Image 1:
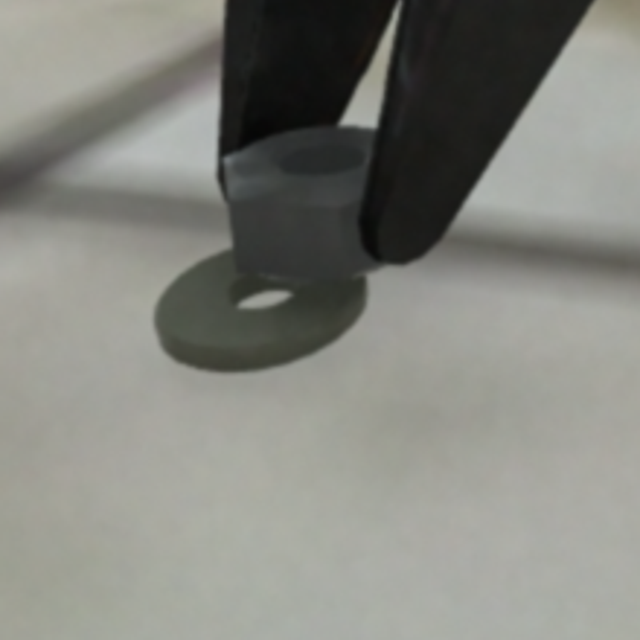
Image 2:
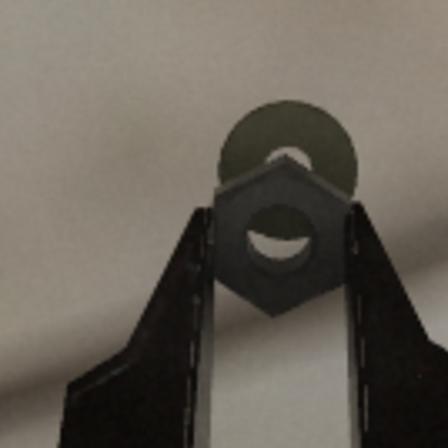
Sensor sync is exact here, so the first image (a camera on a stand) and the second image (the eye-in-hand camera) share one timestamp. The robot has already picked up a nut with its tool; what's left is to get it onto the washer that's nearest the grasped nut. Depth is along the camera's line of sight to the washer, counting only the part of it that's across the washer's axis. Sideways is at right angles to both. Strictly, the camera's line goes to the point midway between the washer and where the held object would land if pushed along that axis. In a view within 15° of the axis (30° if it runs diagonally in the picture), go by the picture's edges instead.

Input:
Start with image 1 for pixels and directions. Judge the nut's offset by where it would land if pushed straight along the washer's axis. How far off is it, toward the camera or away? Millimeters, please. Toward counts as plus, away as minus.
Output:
-3.0 mm
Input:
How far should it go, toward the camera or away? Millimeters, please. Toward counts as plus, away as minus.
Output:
+3.0 mm
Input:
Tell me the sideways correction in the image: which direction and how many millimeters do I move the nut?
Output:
Left, 5.6 mm
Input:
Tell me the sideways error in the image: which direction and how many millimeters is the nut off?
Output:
Right, 5.6 mm
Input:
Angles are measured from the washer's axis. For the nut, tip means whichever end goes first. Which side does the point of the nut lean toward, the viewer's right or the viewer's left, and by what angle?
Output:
The viewer's left, 2.2°
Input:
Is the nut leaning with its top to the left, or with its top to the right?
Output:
Top to the right
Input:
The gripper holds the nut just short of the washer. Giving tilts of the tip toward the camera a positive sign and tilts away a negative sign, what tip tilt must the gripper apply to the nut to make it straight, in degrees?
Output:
-3.5°
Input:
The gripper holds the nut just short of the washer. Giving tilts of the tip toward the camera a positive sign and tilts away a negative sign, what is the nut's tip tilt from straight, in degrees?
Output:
+3.5°
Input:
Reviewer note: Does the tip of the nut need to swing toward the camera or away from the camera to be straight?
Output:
The tip needs to swing 3.5° away from the camera.
